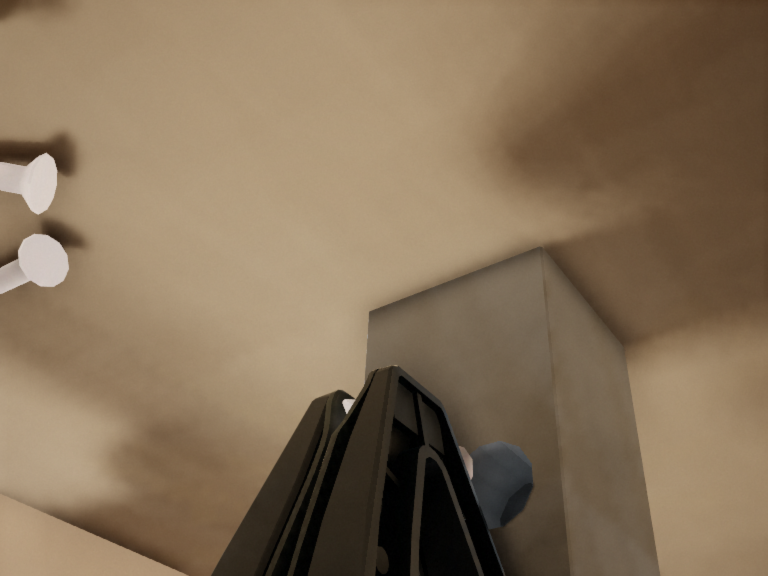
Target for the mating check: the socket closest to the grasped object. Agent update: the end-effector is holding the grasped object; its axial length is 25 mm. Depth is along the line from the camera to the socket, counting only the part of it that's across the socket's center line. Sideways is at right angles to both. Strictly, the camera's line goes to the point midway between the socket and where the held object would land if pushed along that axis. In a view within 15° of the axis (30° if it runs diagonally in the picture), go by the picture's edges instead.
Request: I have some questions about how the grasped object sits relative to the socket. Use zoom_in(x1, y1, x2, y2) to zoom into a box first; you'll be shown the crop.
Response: zoom_in(310, 296, 590, 576)
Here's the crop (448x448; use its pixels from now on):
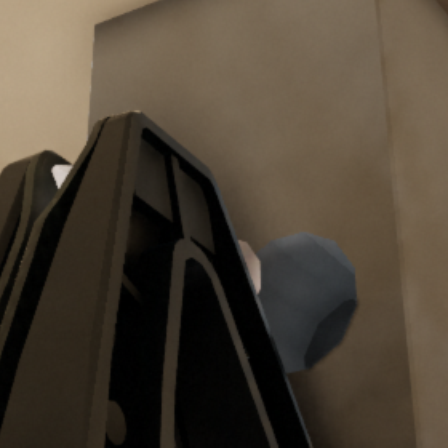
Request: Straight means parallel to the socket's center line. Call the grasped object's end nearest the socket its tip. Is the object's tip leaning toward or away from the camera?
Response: It's leaning away from the camera.
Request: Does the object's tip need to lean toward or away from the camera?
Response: It needs to lean toward the camera.
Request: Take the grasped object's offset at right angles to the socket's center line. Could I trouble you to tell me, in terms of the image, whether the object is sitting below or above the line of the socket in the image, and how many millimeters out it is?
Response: Below, 2.9 mm
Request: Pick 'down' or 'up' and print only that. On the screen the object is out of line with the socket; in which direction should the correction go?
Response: up
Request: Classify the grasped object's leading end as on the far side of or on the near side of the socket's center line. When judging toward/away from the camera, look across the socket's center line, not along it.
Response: Far side
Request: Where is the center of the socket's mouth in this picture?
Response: (290, 301)
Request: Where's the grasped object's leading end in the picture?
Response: (217, 286)
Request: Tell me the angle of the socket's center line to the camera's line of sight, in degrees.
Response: 37
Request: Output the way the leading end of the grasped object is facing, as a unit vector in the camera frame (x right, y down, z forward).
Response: [0.55, 0.51, 0.66]
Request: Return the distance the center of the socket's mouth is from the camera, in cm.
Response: 12.9 cm
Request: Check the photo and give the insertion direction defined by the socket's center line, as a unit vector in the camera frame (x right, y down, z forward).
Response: [0.57, 0.52, 0.63]
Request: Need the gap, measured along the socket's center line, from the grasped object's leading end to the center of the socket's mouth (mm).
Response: 5.4
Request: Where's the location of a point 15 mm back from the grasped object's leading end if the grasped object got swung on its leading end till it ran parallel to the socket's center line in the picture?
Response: (124, 218)
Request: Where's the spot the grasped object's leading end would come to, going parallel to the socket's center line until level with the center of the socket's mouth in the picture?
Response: (247, 308)
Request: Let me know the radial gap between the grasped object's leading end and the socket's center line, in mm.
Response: 4.6
